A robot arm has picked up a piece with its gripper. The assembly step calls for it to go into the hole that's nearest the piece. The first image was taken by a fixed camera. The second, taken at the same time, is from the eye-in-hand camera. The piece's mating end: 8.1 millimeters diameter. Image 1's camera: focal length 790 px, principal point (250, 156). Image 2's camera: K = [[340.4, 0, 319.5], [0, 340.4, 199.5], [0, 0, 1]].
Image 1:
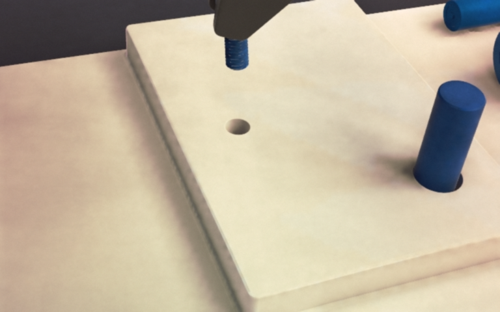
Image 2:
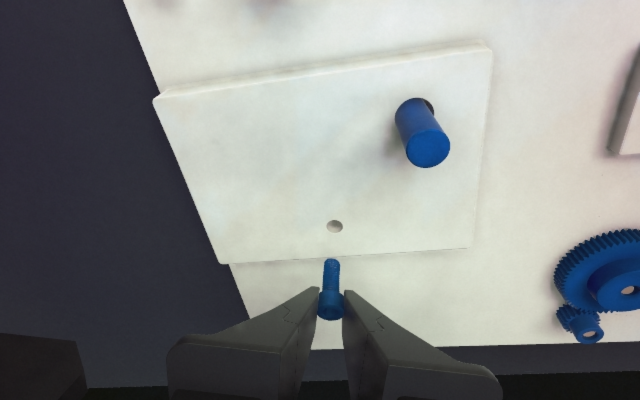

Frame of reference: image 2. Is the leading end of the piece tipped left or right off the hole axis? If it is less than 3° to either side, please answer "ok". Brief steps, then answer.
Leading end at (332, 263)
20 mm back along its center line: (331, 297)
If it were straight, that would be at (330, 294)
The difference has a component of 0.9 px right
At about 2.23 px/mm, that's 0.9 / 2.23 = 0.4 mm
Its rear end leans asin(0.4 / 20) = 1° that way, so its leading end points left
Answer: ok
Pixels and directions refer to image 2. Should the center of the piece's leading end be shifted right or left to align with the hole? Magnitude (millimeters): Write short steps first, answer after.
Leading end at (332, 263), hole at (334, 226)
Gap along the axis ≈ 27.6 mm
Pushed straight in, it lands at (334, 229)
Its miss has a component of 0.1 px left
Scale that way ≈ 1.78 px/mm
Offset = 0.1 / 1.78 = 0.1 mm
Answer: 0.1 mm right
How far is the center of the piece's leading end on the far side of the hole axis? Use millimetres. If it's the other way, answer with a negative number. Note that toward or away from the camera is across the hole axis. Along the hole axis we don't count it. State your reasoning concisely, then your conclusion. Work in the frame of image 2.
Image 2: leading end at (332, 263), hole at (334, 226)
Image 1: leading end at (237, 64), hole at (237, 126)
Let g be the gap along the axis, d the offset away from image 2's camera, and s the offset to the right in image 2
s ≈ -0.1 mm
In image 2 it looks 18.2 mm out along the axis: 0.61 g + 0.79 d = 18.2
In image 1 it looks 21.1 mm out along the axis: 0.77 g - 0.14 d - 0.62 s = 21.1
Solving: g = 27.6 mm, d = 1.7 mm
Answer: 1.7
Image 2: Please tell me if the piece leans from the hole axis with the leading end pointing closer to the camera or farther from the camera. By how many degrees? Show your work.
Leading end at (332, 263)
20 mm back along its center line: (331, 297)
If it were straight, that would be at (330, 294)
The difference has a component of 2.9 px farther from the camera
At about 1.52 px/mm, that's 2.9 / 1.52 = 1.9 mm
Its rear end leans asin(1.9 / 20) = 5° that way, so its leading end points closer to the camera
Answer: 5° closer
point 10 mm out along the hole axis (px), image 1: (239, 104)
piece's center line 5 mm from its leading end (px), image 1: (236, 52)
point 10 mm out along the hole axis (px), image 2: (333, 238)
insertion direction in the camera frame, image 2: [0.07, -0.55, 0.83]
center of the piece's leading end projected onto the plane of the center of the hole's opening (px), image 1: (232, 126)
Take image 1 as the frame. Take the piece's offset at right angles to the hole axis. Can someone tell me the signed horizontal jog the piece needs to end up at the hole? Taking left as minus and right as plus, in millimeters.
+1.7 mm
